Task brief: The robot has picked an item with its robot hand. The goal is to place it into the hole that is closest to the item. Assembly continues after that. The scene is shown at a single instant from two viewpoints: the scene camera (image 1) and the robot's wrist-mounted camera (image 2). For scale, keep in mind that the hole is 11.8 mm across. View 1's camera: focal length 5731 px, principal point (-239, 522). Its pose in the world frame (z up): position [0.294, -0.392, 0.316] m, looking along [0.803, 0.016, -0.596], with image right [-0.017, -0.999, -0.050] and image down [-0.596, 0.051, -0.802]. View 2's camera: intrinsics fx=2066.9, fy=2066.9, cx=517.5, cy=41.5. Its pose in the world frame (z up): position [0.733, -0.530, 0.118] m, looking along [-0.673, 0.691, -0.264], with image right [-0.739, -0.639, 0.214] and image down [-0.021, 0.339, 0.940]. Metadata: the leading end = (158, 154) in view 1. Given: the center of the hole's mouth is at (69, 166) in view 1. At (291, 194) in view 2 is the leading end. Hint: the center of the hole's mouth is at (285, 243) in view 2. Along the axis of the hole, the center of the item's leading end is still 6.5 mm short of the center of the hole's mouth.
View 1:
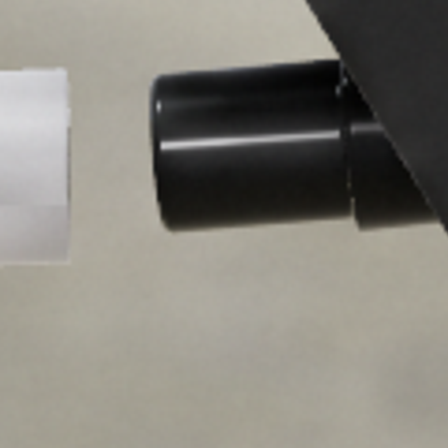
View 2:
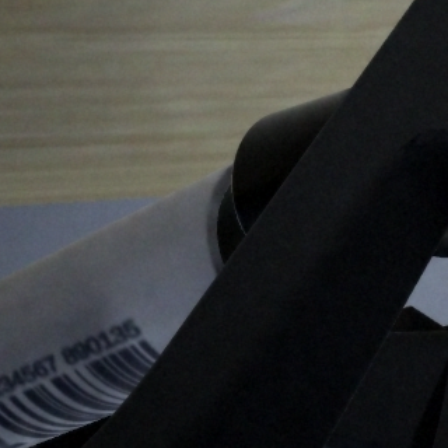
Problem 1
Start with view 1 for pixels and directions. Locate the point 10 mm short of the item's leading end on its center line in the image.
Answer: (294, 143)
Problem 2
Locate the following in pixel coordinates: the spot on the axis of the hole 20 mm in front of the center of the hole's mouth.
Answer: (346, 160)
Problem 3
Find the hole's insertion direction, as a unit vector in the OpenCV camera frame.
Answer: [-1.00, 0.02, 0.06]
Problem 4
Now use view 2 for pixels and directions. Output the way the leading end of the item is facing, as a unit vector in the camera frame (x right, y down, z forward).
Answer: [-0.73, 0.23, 0.64]
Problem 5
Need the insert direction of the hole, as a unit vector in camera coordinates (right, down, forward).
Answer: [-0.68, 0.33, 0.65]
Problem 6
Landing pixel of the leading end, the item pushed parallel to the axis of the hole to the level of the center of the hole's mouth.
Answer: (237, 220)
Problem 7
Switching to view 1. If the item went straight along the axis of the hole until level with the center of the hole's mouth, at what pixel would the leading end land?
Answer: (69, 157)
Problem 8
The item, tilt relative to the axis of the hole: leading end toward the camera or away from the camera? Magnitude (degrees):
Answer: away, 5°
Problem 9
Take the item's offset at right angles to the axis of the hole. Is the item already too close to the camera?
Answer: No
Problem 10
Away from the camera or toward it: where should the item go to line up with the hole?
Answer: Toward it
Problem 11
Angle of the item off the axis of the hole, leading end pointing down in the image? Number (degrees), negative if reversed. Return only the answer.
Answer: 4
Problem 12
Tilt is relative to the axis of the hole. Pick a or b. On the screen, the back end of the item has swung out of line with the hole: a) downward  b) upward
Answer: b
